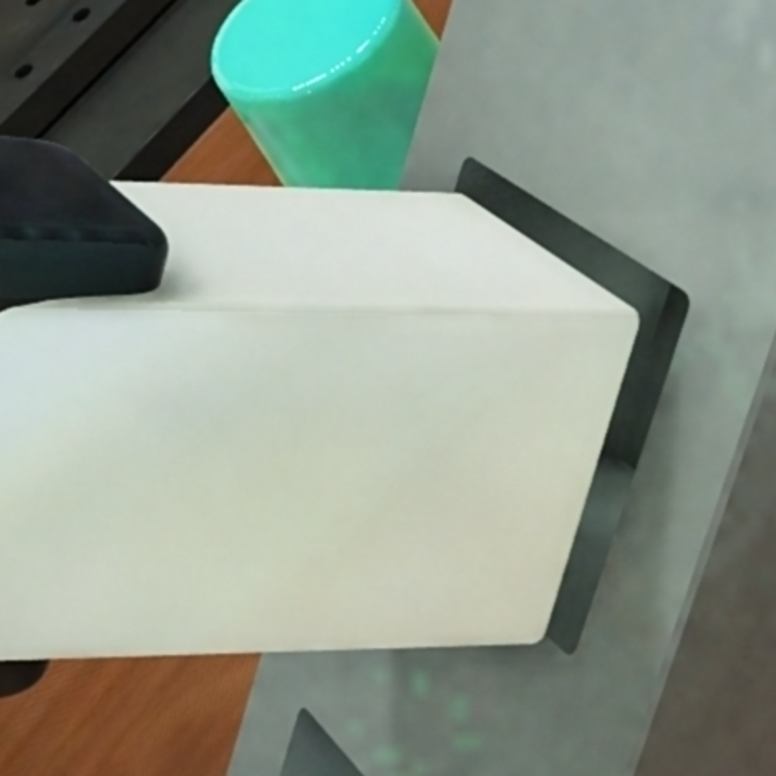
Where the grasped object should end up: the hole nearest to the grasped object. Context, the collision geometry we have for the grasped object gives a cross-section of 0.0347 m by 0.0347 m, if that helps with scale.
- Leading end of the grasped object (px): (501, 406)

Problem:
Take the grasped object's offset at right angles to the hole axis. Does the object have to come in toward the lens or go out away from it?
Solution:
out

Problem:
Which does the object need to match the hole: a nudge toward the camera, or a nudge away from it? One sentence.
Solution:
It needs a nudge away from the camera.
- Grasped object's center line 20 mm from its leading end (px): (320, 405)
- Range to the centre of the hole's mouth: 17.2 cm

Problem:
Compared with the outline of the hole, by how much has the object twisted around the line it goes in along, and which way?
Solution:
Anticlockwise, 2°.

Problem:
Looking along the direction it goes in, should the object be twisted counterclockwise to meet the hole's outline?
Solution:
No.
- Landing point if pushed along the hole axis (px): (527, 405)
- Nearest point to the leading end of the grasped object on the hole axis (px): (489, 393)
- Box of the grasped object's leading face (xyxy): [379, 191, 645, 647]
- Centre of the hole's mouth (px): (516, 393)
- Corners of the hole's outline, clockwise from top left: (465, 153), (693, 296), (572, 660), (369, 473)

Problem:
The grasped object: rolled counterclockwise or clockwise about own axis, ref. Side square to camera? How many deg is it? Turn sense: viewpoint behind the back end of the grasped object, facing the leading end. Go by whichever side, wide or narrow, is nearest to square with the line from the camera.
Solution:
24 degrees clockwise

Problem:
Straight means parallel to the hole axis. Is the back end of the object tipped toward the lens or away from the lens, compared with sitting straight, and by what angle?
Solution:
Away from the lens, 4°

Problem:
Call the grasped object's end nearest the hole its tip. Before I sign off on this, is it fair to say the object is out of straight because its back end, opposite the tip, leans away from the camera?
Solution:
Yes
